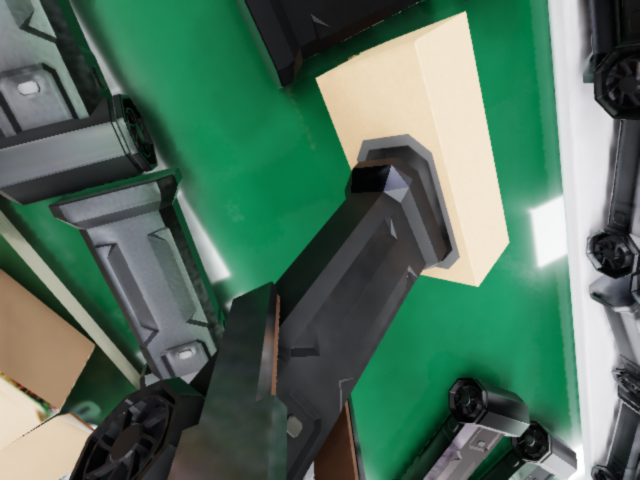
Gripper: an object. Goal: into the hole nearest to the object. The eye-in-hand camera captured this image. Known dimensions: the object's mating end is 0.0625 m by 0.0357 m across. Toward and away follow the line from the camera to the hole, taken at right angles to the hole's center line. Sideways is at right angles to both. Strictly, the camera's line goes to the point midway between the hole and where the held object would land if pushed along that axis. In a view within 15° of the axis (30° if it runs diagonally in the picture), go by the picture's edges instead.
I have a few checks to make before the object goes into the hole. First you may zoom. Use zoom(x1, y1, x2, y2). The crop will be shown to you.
zoom(170, 100, 550, 480)
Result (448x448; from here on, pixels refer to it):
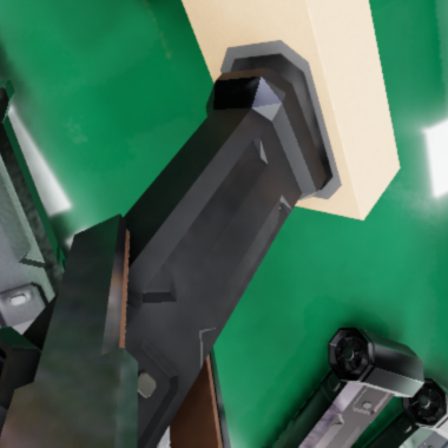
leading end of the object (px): (272, 132)
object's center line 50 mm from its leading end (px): (211, 220)
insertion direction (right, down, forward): [0.66, -0.58, 0.48]
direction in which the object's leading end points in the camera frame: [0.55, -0.67, 0.49]
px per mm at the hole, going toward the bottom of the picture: 2.4
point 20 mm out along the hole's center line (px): (252, 152)
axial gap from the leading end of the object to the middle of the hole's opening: 5.2 mm
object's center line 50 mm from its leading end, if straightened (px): (195, 206)
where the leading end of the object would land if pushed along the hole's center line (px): (278, 125)

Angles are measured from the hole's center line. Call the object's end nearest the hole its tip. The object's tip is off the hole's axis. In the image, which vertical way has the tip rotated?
Up

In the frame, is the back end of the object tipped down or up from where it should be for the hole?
down

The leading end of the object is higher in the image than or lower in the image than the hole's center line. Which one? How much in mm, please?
higher, 0.3 mm

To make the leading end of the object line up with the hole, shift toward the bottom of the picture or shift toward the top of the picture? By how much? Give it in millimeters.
down, 0.3 mm
